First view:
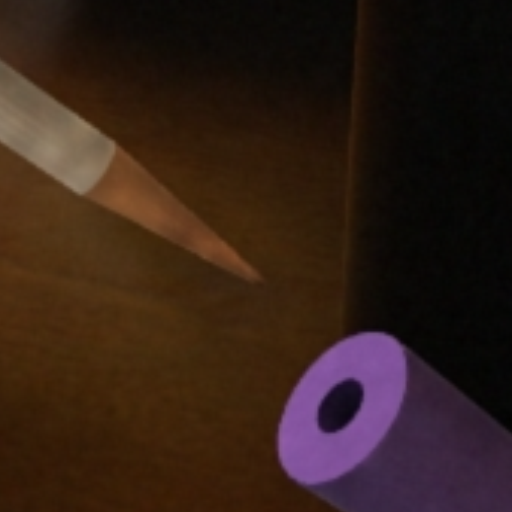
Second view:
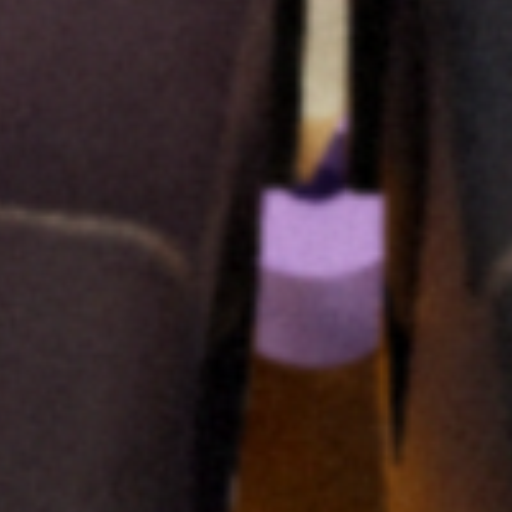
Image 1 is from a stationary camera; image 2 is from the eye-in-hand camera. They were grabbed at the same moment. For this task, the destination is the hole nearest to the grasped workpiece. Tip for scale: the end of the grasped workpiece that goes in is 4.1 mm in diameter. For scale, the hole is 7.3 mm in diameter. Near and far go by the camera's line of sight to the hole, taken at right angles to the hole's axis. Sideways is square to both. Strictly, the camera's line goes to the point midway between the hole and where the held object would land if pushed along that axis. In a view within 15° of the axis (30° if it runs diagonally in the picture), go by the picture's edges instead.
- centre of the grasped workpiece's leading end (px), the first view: (264, 284)
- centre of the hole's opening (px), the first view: (339, 405)
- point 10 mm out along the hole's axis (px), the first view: (281, 363)
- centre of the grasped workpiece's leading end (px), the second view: (305, 177)
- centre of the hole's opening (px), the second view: (314, 162)
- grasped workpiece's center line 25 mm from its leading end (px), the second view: (315, 60)
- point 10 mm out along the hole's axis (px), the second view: (315, 129)
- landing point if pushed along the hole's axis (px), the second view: (305, 238)
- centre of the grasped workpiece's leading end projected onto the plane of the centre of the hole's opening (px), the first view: (384, 377)
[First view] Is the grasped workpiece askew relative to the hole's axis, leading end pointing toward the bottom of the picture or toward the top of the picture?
up
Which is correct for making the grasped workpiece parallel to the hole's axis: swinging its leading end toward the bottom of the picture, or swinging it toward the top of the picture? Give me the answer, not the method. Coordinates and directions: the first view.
down
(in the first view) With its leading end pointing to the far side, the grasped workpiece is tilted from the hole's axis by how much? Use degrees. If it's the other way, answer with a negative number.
-3
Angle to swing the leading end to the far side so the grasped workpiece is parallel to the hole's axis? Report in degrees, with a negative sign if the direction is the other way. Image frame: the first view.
3
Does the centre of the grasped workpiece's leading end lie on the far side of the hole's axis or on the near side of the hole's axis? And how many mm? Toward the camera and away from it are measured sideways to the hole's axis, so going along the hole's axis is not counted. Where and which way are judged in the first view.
near side, 4 mm
